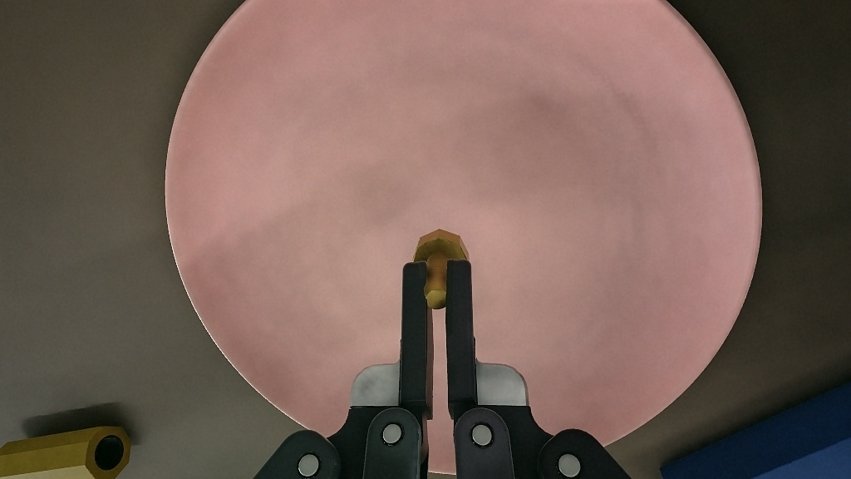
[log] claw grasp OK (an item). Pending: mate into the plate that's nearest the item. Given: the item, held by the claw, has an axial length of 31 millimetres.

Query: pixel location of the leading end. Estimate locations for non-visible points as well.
(441, 253)

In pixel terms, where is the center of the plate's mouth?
(442, 261)

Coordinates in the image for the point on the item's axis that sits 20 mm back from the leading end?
(438, 280)

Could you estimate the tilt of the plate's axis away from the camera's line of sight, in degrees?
27

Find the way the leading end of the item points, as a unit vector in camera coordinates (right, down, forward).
[0.07, -0.35, 0.93]

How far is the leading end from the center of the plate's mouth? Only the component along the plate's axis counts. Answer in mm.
10.8 mm

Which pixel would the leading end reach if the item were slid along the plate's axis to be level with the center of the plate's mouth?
(444, 239)

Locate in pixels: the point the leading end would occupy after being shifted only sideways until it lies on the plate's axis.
(438, 276)

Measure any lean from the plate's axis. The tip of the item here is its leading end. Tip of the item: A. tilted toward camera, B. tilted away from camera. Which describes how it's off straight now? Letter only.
B

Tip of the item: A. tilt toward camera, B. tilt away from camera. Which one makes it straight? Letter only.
A

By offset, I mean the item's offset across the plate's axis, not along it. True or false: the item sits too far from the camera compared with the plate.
False

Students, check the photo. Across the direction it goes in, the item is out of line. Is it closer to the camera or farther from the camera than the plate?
Closer

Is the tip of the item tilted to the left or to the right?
The tip is tilted to the left.

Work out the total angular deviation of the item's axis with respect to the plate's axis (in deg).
5
